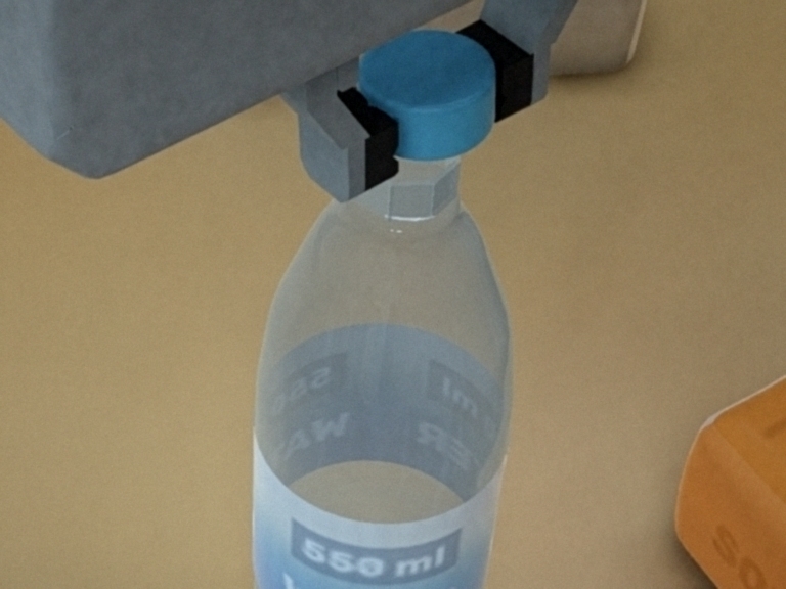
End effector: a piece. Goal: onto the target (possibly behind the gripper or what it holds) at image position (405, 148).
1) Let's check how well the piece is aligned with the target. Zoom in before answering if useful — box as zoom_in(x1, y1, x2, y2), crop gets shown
zoom_in(310, 0, 570, 260)
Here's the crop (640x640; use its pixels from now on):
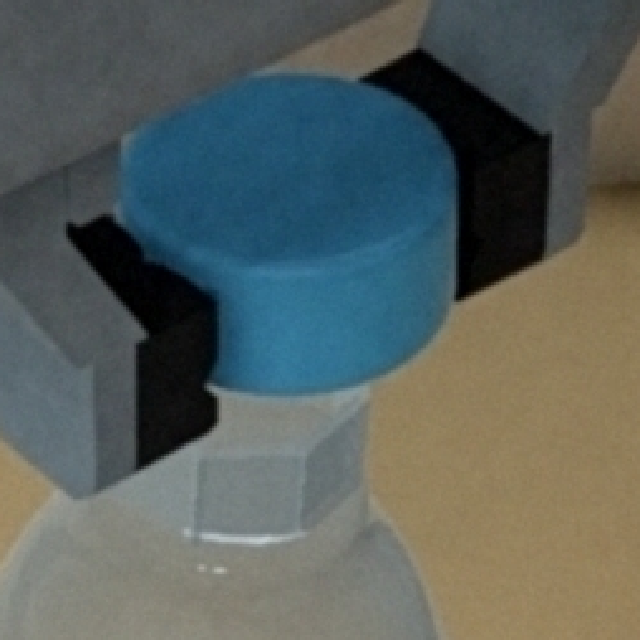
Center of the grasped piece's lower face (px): [287, 297]
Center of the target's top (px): [235, 366]
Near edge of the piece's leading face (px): [278, 402]
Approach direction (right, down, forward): [-0.06, 0.68, 0.74]
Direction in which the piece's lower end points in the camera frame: [0.02, 0.73, 0.68]
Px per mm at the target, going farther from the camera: 7.4
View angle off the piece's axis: 53°
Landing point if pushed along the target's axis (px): [285, 323]

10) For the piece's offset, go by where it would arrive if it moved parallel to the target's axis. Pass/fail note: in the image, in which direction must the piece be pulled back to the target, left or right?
Left

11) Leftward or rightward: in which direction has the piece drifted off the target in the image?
Rightward

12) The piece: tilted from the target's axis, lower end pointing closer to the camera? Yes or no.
Yes

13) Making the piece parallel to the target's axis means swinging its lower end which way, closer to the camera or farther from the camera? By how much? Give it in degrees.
Farther, 4°

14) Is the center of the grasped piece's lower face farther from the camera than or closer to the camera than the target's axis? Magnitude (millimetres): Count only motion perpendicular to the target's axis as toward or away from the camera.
Farther, 6 mm

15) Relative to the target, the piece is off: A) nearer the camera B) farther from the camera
B

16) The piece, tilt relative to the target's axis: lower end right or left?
Right
